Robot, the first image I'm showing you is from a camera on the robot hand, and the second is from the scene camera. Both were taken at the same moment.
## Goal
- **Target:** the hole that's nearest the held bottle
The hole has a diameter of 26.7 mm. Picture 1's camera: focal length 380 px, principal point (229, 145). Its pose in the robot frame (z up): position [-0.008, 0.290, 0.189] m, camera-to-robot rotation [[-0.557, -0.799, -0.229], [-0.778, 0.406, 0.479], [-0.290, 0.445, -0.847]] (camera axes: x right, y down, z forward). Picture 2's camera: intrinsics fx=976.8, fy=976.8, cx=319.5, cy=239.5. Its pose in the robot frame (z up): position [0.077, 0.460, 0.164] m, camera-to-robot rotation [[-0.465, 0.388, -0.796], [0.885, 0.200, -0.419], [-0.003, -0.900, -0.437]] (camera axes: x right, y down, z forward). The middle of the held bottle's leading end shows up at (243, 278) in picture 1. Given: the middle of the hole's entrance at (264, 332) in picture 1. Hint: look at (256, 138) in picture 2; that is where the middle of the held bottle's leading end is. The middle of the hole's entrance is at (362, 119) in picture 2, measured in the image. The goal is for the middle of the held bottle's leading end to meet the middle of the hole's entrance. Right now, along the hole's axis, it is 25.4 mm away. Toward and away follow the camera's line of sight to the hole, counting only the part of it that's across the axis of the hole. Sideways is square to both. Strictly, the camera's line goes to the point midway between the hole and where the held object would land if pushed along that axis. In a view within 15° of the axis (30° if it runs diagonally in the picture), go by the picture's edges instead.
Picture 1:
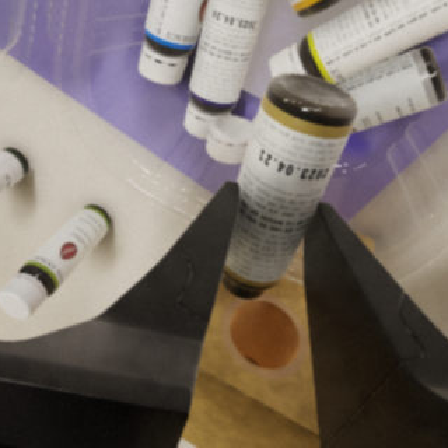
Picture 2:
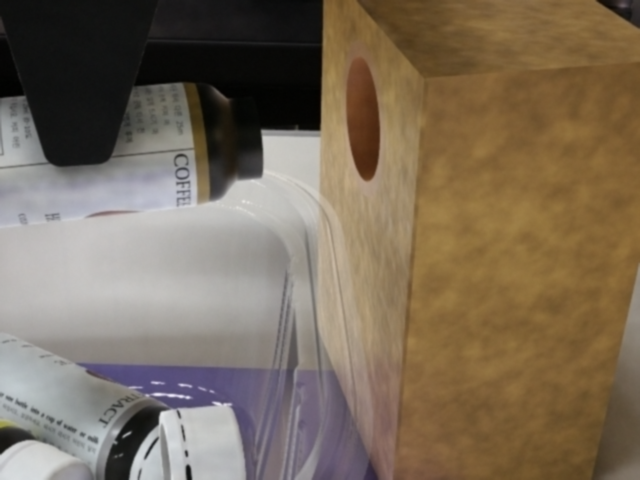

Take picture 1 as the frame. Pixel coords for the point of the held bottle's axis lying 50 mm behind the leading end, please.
(290, 156)
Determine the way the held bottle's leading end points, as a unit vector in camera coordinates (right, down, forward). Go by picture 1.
[-0.23, 0.84, 0.50]
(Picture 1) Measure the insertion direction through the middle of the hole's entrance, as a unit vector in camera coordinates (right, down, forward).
[-0.22, 0.83, 0.51]
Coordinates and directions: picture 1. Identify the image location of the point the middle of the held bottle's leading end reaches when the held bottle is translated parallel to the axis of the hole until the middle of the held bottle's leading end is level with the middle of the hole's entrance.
(227, 323)
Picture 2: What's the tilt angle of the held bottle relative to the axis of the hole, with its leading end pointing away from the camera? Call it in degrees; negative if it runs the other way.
-1
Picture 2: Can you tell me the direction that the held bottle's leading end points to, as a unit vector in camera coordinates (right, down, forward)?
[0.97, -0.12, 0.19]
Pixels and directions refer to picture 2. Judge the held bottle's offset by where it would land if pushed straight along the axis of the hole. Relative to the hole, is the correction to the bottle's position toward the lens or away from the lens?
Away from the lens
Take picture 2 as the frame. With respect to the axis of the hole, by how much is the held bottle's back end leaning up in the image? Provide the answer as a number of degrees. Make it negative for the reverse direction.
-1
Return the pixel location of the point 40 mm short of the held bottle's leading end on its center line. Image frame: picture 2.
(44, 158)
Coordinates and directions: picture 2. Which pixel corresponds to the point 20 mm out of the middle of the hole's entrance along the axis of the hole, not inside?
(270, 126)
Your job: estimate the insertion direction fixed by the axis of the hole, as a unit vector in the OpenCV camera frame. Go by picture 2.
[0.97, -0.10, 0.21]
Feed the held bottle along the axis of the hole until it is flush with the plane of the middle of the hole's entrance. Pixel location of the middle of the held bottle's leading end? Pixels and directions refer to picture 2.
(381, 127)
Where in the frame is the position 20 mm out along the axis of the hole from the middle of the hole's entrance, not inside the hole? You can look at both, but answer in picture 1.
(280, 298)
